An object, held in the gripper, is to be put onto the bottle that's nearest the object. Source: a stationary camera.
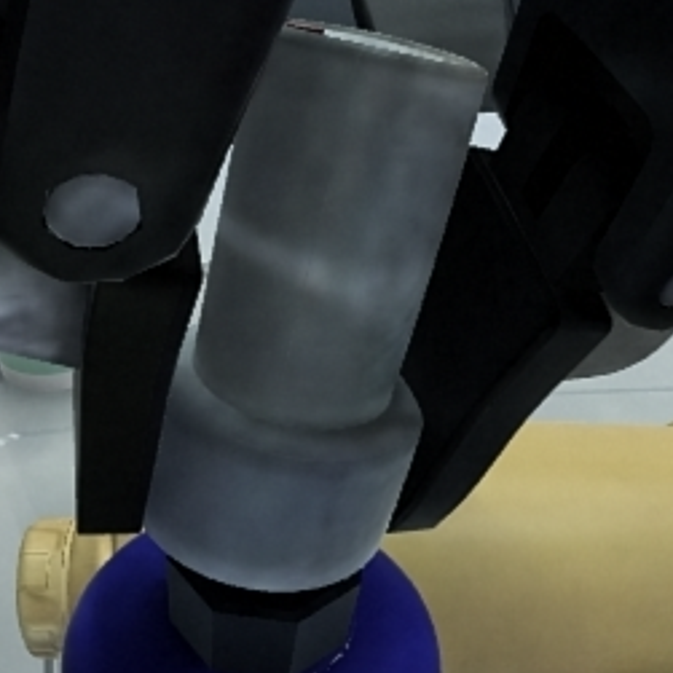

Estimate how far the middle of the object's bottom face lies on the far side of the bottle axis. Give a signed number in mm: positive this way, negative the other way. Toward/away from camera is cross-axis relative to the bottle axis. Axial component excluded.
+1.9
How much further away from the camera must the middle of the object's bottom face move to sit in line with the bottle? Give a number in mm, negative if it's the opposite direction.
-1.9
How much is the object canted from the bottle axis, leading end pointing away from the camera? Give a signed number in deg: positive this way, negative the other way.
-6
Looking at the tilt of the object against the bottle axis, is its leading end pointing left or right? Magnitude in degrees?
6° left
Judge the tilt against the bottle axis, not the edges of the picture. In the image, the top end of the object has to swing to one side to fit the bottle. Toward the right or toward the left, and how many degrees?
Toward the left, 6°
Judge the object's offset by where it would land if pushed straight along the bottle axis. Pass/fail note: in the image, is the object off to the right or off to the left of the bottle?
Off to the left
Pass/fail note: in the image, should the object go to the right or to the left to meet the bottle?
To the right
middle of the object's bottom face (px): (259, 496)
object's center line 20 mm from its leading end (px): (295, 334)
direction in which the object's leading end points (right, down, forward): [-0.14, 0.75, 0.65]
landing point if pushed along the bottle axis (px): (257, 526)
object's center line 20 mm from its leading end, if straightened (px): (271, 342)
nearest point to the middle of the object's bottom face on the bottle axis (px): (270, 511)
